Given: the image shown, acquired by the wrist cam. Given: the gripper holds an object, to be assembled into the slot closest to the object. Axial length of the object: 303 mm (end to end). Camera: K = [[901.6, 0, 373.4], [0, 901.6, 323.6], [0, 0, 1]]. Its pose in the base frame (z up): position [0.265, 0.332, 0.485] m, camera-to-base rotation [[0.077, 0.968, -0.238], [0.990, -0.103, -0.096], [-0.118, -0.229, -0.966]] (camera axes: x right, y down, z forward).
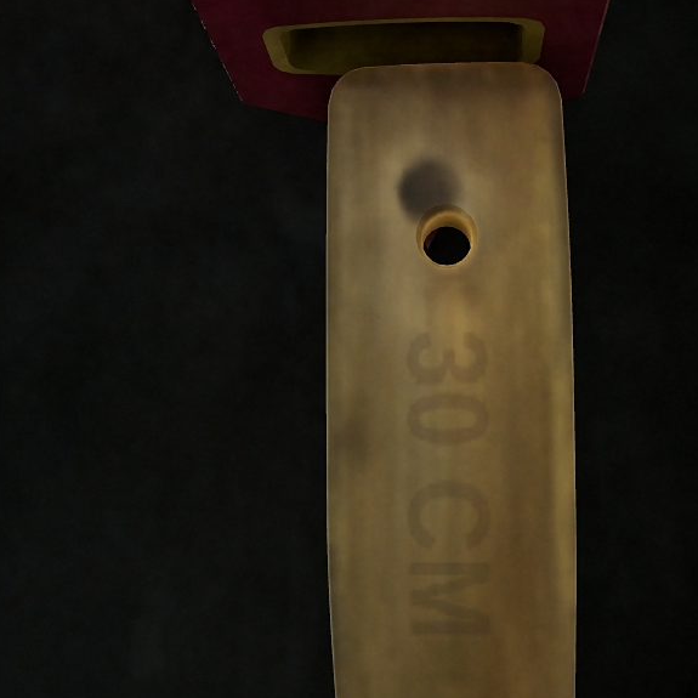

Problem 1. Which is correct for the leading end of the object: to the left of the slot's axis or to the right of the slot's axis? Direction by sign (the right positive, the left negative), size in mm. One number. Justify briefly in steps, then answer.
Leading end at (442, 73), slot at (403, 48)
Gap along the axis ≈ 1.9 mm
Pushed straight in, it lands at (442, 58)
Its miss has a component of 38.9 px to the right
Scale that way ≈ 9.05 px/mm
Offset = 38.9 / 9.05 = 4.3 mm
Answer: +4.3
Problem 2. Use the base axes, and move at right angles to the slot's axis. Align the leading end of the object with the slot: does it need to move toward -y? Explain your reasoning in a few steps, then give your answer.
Move to the right ≈ -4.3 mm, along [0.10, 0.99, -0.07]
Move further from the camera ≈ -2.1 mm, along [-0.01, -0.07, -1.00]
y: -4.3 × 0.99 + -2.1 × -0.07 = -4.1 mm
Answer: Yes
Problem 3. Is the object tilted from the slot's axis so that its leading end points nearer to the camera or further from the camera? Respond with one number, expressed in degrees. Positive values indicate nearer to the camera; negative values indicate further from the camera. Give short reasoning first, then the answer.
If it were straight, the object would be seen about 61° from end-on
It's seen about 68° from end-on
Its rear end leans 68 - 61 = 7° further from the camera, so its leading end points nearer to the camera
Answer: +7
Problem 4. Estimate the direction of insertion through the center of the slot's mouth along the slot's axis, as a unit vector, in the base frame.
[-1.00, 0.10, 0.00]
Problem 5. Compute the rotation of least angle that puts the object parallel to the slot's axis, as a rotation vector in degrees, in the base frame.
[-1, -7, -1]
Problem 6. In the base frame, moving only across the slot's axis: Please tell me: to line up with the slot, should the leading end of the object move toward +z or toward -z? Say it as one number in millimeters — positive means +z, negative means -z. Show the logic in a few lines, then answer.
Move to the right ≈ -4.3 mm, along [0.10, 0.99, -0.07]
Move further from the camera ≈ -2.1 mm, along [-0.01, -0.07, -1.00]
z: -4.3 × -0.07 + -2.1 × -1.0 = 2.4 mm
Answer: +2.4
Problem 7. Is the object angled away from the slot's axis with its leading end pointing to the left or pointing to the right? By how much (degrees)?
Left, 1°
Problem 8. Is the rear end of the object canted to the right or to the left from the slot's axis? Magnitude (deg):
Right, 1°
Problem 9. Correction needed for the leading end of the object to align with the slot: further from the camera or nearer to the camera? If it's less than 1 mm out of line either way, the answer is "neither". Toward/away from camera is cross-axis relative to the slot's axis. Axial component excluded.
Nearer
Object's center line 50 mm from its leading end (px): (446, 532)
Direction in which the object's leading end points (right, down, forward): [0.00, -0.99, 0.12]
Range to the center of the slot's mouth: 10.3 cm
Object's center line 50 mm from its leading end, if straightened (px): (439, 535)
